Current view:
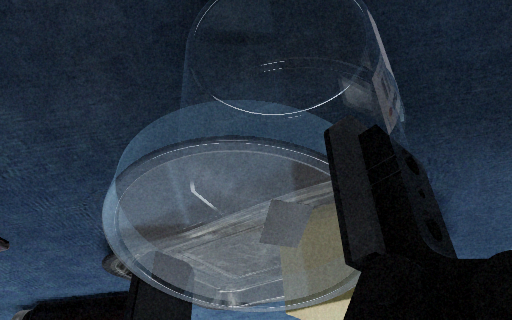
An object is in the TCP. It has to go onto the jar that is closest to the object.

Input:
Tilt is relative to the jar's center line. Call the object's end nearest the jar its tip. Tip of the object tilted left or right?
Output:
Right
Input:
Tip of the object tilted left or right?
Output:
Right
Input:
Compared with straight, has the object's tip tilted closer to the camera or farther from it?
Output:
Farther from the camera.
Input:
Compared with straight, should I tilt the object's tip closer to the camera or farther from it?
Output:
Closer to the camera.
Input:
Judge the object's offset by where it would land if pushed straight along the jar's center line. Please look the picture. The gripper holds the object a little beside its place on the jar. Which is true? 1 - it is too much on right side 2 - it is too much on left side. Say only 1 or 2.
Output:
2
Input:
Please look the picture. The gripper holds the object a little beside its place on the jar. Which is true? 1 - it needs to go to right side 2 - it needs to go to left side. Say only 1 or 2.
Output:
1
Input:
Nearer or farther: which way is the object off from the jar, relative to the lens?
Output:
Nearer
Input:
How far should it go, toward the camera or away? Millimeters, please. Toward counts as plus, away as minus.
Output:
-6 mm
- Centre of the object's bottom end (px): (247, 207)
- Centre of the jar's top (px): (294, 175)
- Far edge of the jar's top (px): (294, 224)
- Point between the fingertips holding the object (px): (244, 199)
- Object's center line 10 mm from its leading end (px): (244, 233)
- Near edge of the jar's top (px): (295, 99)
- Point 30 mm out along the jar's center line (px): (304, 256)
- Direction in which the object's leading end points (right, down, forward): [0.05, -0.68, 0.73]
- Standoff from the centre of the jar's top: 15 mm
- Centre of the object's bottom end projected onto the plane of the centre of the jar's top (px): (245, 169)
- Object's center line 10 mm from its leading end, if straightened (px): (248, 236)
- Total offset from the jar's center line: 18 mm
